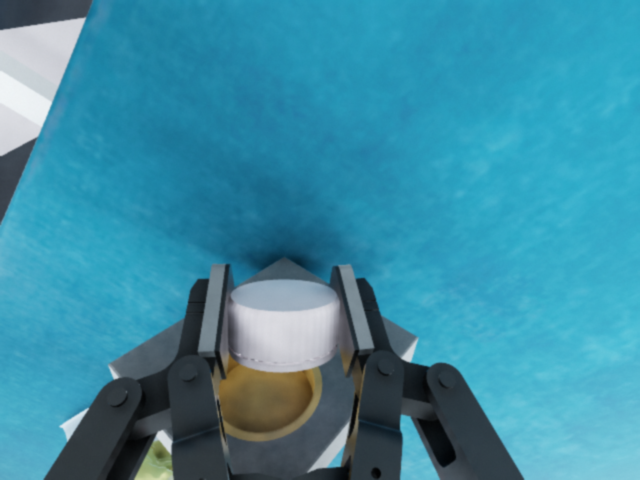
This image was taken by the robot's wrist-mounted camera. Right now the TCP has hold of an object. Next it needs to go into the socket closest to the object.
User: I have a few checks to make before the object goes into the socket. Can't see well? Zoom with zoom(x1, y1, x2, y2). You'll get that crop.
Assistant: zoom(130, 160, 450, 480)
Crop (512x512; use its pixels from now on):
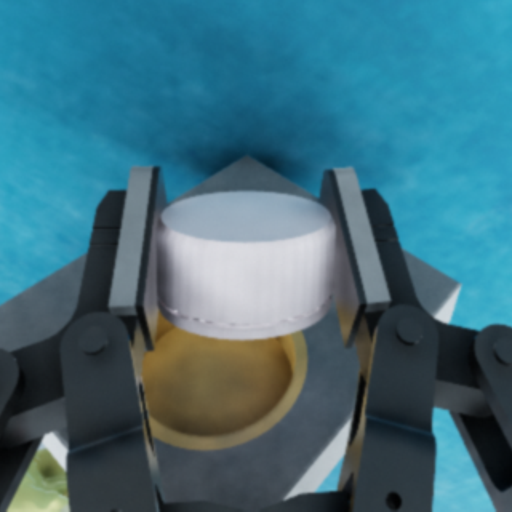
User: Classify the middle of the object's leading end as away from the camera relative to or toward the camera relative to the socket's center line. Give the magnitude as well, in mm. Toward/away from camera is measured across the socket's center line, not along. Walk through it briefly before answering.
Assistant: Leading end at [246, 298], socket at [214, 355]
Gap along the axis ≈ 38.9 mm
Pushed straight in, it lands at [244, 390]
Its miss has a component of 37.4 px toward the camera
Scale that way ≈ 3.19 px/mm
Offset = 37.4 / 3.19 = 11.7 mm
Answer: 11.7 mm toward
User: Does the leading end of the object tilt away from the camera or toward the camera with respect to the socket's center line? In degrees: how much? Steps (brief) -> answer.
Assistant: Leading end at [246, 298]
20 mm back along its center line: [247, 217]
If it were straight, that would be at [246, 238]
The difference has a component of 26.9 px away from the camera
At about 3.11 px/mm, that's 26.9 / 3.11 = 8.6 mm
Its back end leans asin(8.6 / 20) = 25° that way, so its leading end points toward the camera
Answer: 25° toward
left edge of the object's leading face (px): [157, 300]
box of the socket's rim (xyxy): [129, 290, 295, 436]
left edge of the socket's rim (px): [129, 360]
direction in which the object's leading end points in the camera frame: [-0.03, 0.99, 0.16]
